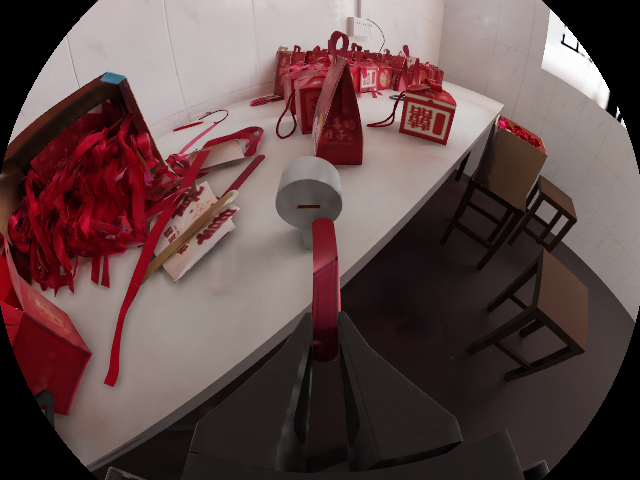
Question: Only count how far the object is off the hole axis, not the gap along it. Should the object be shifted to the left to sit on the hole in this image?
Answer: Yes
